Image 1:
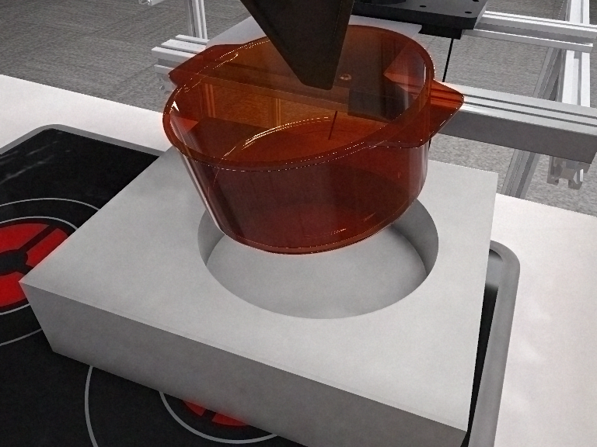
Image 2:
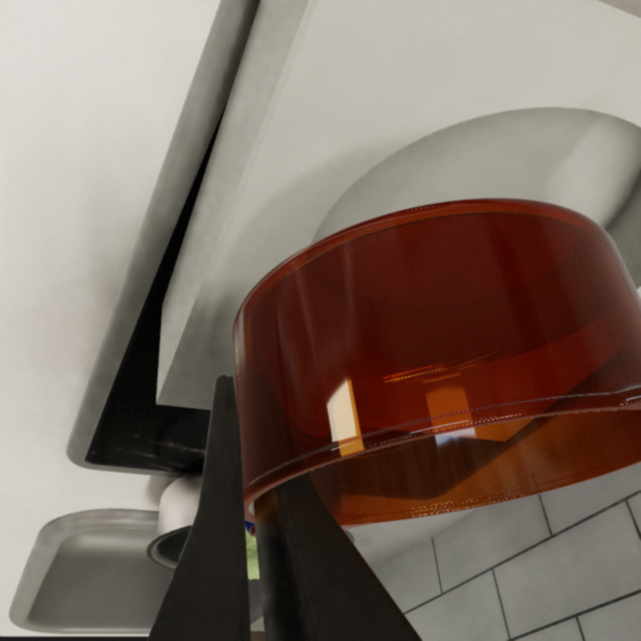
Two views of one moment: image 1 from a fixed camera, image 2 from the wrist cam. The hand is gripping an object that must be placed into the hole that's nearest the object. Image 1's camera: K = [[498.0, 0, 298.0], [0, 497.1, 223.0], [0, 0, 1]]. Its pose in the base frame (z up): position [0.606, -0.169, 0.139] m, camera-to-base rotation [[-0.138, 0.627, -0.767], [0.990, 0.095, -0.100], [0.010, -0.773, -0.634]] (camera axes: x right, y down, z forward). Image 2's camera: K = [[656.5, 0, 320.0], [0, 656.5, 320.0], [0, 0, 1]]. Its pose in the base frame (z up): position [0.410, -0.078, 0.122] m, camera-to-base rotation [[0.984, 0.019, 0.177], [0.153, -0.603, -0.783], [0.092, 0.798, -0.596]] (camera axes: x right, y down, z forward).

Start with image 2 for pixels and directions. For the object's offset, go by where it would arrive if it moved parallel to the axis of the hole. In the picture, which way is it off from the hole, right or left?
left
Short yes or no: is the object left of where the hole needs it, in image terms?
Yes
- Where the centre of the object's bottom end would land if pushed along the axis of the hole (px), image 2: (411, 273)
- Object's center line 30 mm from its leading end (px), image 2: (450, 438)
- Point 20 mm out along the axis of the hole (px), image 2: (512, 338)
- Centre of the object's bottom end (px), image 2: (418, 303)
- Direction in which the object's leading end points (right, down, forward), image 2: [-0.15, -0.89, 0.42]
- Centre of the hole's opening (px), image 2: (488, 266)
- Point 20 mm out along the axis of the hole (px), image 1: (319, 178)
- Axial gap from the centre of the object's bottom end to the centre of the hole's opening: 8.5 mm
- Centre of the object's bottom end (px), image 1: (314, 178)
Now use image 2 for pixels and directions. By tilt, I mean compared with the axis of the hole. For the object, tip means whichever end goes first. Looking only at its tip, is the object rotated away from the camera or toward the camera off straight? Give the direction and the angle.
Toward the camera, 12°
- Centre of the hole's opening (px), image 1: (317, 226)
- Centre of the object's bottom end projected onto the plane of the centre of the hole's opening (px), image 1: (313, 196)
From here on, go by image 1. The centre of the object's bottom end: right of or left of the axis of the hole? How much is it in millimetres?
Left, 2.0 mm
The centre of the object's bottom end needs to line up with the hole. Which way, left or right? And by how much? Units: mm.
Right, 2.0 mm
